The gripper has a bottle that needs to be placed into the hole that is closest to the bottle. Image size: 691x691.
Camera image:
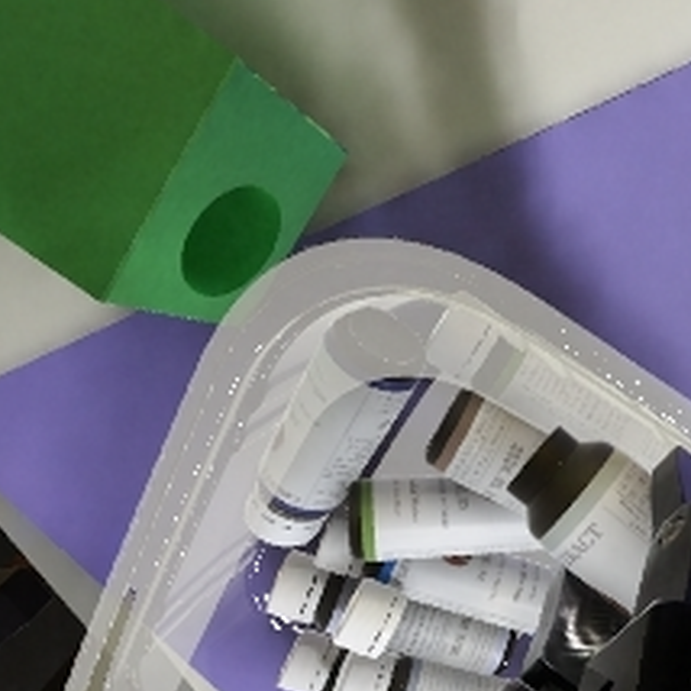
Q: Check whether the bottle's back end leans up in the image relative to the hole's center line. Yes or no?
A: no
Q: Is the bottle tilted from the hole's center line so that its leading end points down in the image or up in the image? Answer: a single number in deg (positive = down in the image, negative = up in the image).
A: -4
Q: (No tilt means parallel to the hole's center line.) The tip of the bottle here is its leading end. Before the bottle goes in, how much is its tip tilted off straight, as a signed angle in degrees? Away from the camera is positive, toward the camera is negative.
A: -3°
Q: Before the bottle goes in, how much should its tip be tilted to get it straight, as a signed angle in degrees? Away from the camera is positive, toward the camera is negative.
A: +3°
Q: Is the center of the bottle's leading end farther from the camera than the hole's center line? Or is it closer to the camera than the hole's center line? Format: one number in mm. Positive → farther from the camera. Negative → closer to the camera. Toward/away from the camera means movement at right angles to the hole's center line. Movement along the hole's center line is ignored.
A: -13.6
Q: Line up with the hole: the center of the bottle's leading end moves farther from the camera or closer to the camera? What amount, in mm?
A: farther, 13.6 mm
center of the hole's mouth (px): x=234, y=243
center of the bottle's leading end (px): x=532, y=457
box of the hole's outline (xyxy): [181, 185, 280, 296]
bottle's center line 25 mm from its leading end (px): x=632, y=540
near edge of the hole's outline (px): x=197, y=217
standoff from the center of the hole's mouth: 73.8 mm
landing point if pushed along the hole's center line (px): x=192, y=216
